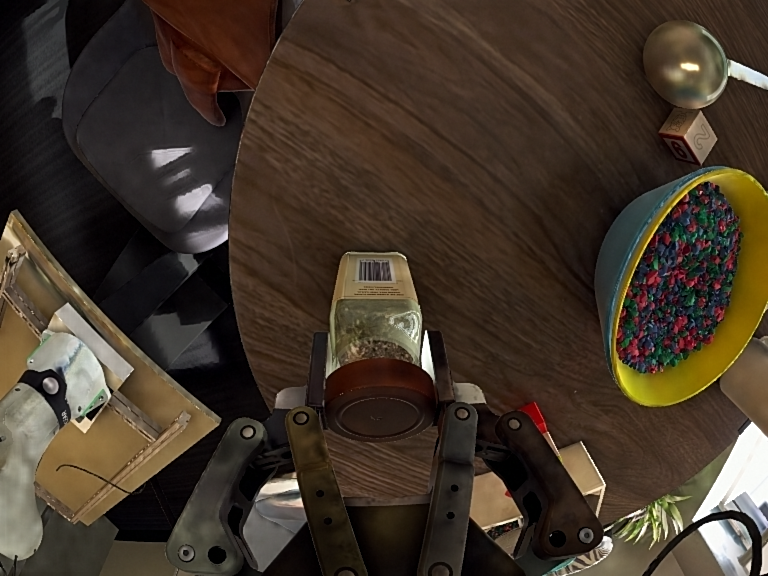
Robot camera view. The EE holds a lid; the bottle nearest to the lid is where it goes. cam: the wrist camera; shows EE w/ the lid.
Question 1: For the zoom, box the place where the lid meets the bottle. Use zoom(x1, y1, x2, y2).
zoom(260, 310, 440, 490)
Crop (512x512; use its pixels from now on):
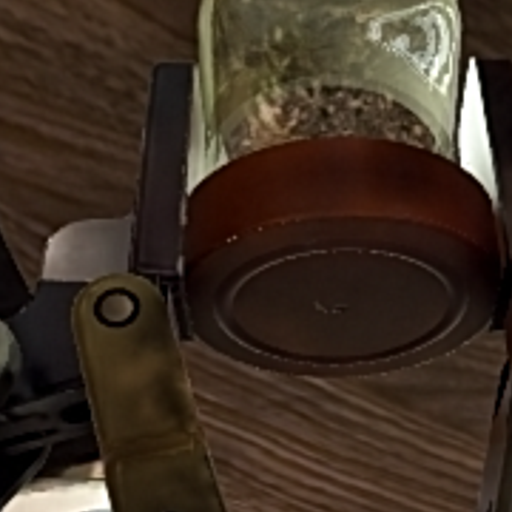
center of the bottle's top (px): (331, 183)
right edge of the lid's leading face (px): (496, 224)
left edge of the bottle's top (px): (202, 187)
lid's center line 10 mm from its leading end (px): (340, 295)
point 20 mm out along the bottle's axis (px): (334, 270)
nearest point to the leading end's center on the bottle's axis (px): (333, 234)
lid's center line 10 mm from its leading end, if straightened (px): (339, 281)
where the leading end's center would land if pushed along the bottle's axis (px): (335, 184)
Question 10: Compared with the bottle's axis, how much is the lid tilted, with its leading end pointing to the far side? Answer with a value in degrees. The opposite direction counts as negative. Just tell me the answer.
-17
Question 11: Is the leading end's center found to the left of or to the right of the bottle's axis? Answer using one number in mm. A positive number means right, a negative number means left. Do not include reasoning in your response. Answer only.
1
